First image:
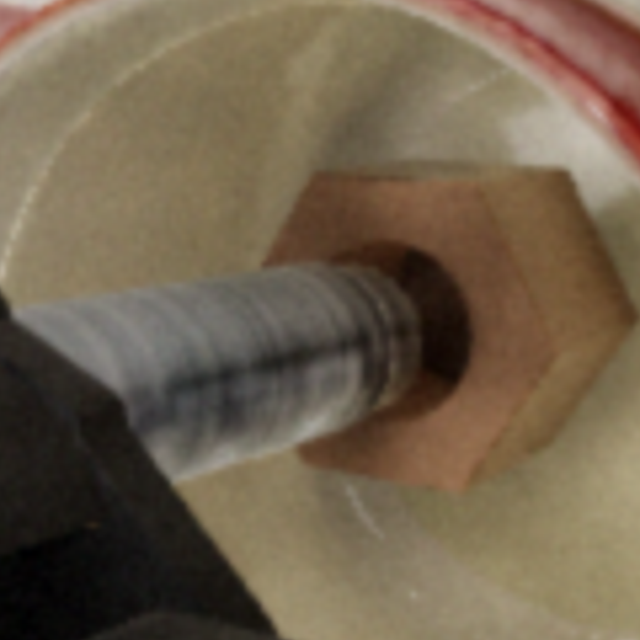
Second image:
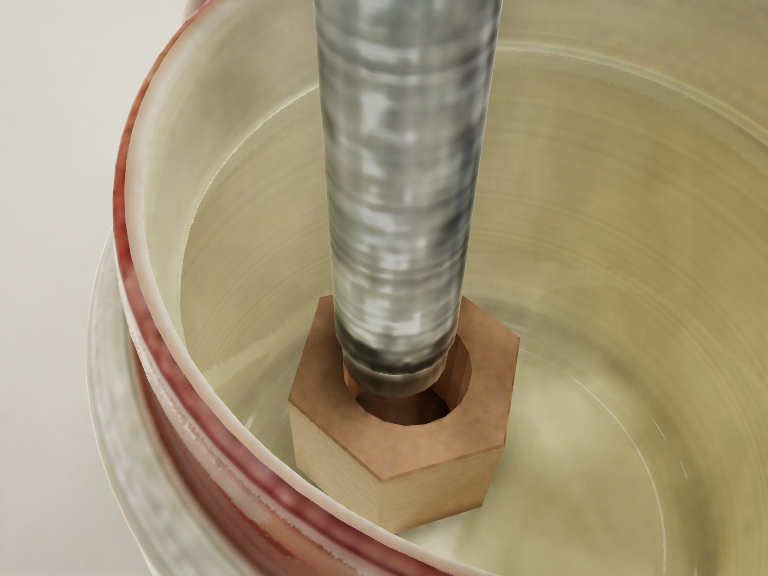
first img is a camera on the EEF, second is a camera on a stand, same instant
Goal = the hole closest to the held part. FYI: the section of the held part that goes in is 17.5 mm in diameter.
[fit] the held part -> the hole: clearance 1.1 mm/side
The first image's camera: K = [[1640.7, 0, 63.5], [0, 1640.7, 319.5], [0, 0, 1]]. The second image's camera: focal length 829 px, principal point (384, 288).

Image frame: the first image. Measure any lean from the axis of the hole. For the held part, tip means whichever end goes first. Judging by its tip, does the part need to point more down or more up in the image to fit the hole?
up

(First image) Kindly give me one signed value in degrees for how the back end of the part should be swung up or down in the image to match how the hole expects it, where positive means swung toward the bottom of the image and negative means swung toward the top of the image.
+2.2°

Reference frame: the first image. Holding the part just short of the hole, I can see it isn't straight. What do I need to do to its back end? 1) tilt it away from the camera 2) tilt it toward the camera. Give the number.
2

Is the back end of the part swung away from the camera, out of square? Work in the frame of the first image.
Yes

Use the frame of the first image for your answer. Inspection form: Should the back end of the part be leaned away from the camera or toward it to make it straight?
The back end should be leaned 2.4° toward the camera.

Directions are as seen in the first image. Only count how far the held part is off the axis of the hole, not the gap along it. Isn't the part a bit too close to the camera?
No

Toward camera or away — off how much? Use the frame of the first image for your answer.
2.2 mm away from the camera.

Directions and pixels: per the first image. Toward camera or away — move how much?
2.2 mm toward the camera.
